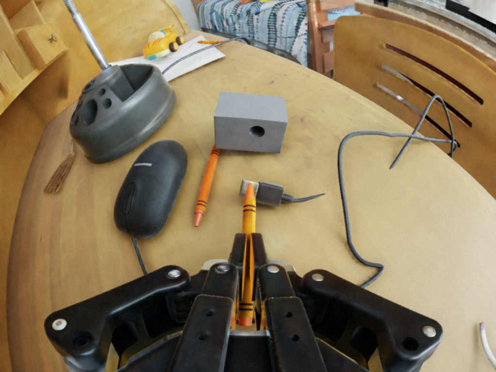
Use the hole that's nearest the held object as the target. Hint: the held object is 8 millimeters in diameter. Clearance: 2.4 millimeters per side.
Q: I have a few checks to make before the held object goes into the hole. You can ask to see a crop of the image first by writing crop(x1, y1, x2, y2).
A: crop(170, 90, 320, 240)
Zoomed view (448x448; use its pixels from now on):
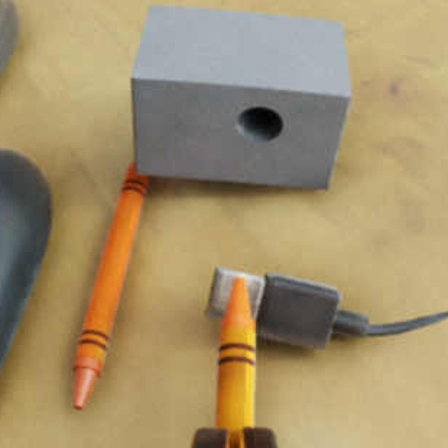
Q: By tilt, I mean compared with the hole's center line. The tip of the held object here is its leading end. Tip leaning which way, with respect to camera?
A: Toward the camera.
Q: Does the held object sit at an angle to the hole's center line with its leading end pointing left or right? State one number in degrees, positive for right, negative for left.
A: -1
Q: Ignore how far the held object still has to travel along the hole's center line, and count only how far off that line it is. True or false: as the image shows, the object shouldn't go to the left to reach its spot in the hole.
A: True
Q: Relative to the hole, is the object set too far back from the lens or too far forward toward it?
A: Too far back from the lens, 1.8 mm.
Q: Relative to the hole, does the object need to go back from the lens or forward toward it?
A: Forward toward the lens, 1.8 mm.
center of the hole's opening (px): (259, 125)
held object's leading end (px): (239, 278)
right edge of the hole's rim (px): (283, 126)
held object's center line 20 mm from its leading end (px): (236, 360)
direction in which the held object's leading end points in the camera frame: [0.04, -0.88, 0.48]
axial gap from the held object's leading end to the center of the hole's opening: 50.6 mm
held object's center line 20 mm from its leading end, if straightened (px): (235, 355)
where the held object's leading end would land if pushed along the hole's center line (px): (247, 129)
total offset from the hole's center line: 3.8 mm
